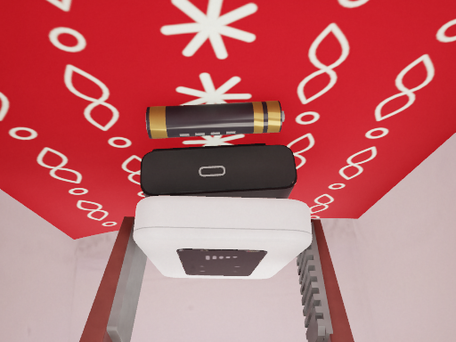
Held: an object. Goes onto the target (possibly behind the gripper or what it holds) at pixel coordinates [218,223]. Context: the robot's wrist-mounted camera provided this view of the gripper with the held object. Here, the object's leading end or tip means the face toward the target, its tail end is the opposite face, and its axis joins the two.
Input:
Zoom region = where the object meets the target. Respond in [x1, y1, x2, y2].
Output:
[50, 62, 330, 342]
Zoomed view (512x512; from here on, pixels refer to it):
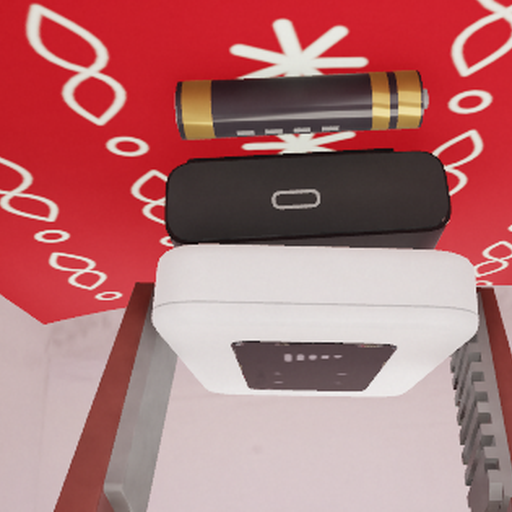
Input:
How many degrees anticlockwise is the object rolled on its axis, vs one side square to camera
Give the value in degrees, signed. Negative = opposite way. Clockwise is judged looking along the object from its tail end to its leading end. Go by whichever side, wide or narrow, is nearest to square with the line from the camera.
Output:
-1
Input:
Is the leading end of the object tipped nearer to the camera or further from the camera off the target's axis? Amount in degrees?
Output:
nearer, 1 degree
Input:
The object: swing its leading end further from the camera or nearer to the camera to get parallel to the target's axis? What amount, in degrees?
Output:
further, 1 degree
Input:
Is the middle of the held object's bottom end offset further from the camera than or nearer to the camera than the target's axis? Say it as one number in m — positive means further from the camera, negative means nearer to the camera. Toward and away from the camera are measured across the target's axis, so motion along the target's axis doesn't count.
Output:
-0.003
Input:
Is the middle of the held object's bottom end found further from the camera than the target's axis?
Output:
no
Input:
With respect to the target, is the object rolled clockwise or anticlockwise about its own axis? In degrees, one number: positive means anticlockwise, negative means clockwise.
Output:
-1
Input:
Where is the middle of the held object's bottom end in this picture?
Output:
(311, 310)
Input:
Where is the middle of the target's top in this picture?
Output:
(307, 295)
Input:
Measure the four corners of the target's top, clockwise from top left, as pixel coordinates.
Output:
(171, 243), (444, 230), (393, 328), (217, 338)
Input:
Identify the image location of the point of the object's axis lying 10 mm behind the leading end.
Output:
(310, 352)
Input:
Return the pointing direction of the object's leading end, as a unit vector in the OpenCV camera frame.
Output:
[0.01, -0.92, 0.39]
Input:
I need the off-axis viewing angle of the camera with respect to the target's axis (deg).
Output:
74 degrees
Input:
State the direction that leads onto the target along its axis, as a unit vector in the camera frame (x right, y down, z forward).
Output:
[-0.06, -0.91, 0.41]
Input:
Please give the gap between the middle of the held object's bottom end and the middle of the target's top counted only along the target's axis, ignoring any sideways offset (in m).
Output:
0.005 m
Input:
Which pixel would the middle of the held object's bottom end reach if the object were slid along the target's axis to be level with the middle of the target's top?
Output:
(310, 291)
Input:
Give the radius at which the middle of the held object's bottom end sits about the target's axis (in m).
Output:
0.004 m
